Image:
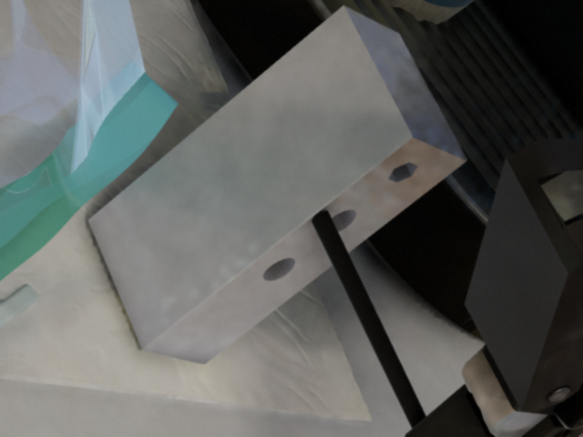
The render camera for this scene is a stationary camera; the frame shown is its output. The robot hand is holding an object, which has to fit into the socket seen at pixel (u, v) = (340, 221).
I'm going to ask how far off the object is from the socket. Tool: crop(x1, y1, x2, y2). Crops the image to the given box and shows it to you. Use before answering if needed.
crop(250, 150, 410, 310)
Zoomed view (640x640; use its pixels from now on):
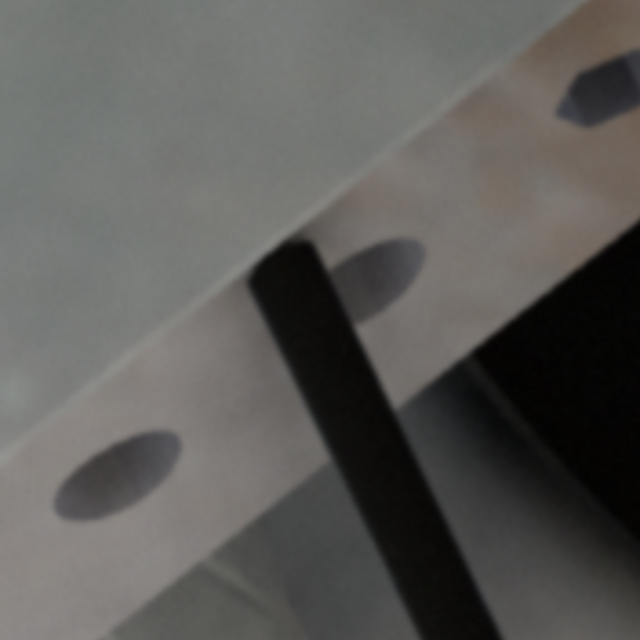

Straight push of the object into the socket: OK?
Not yet. Shift the object 3.9 mm right and 7.3 mm away from the camera. Then slide it straight in.

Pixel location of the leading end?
[281, 266]

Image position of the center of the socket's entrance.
[362, 285]

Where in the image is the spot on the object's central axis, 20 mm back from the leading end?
[411, 534]

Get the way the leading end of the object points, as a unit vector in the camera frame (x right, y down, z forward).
[-0.37, -0.79, 0.49]

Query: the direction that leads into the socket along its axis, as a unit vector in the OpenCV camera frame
[-0.38, -0.79, 0.48]

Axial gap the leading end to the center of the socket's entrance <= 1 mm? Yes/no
yes

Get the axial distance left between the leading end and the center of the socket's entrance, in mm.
0.3 mm

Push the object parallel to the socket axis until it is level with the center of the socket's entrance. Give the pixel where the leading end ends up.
[279, 262]

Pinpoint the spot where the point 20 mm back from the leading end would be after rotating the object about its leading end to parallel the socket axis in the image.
[413, 535]
